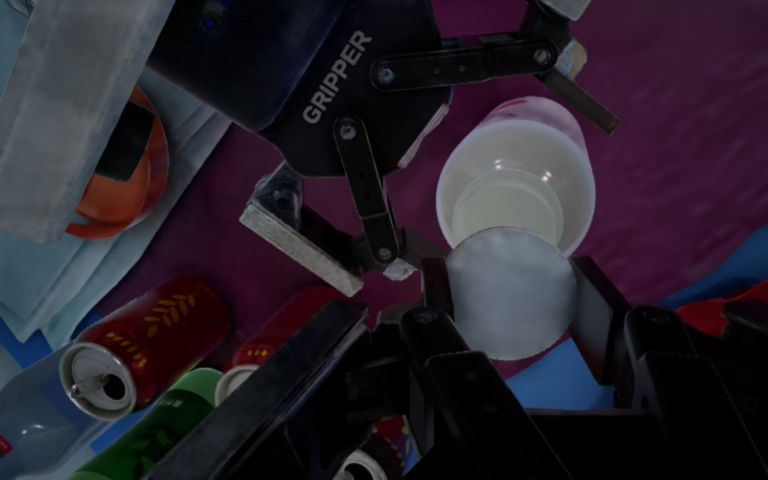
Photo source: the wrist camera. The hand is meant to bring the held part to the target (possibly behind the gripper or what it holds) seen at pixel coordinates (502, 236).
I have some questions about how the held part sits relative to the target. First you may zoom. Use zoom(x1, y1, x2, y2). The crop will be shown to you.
zoom(370, 120, 650, 400)
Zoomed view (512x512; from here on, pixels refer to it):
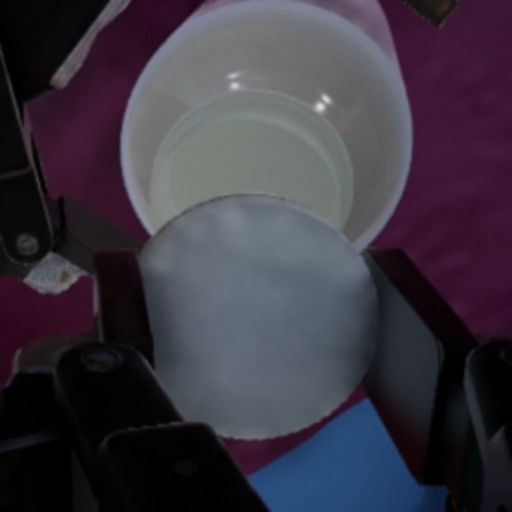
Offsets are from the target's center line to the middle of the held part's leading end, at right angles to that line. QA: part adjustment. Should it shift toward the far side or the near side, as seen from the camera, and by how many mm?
Near side, 9 mm
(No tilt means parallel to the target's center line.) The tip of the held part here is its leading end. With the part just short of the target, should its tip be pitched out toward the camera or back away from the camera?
Out toward the camera
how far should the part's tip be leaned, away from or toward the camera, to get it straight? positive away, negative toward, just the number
-8°
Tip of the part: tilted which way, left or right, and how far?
11° to the left
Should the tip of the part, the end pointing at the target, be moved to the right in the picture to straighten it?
Yes
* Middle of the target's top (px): (243, 212)
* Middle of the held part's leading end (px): (243, 305)
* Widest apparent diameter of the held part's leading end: 238 px
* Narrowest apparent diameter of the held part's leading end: 222 px
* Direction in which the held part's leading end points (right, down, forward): [0.06, -0.21, 0.97]
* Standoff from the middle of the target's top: 24 mm
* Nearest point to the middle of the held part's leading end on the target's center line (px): (233, 255)
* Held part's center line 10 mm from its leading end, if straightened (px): (239, 330)
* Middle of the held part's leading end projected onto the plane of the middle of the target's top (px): (252, 257)
